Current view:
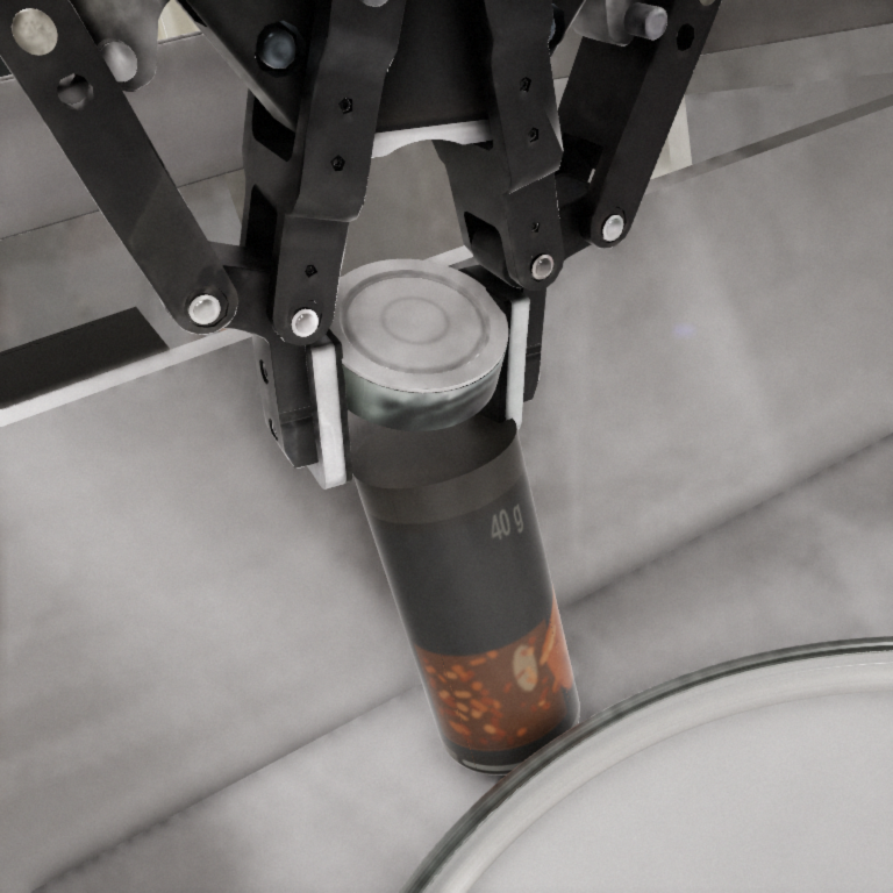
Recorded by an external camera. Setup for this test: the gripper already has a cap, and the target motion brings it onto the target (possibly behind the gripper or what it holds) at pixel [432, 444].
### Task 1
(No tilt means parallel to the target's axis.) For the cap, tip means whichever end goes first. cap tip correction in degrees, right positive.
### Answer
16
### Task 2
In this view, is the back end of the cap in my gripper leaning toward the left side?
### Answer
No
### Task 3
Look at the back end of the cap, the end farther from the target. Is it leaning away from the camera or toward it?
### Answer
Toward it
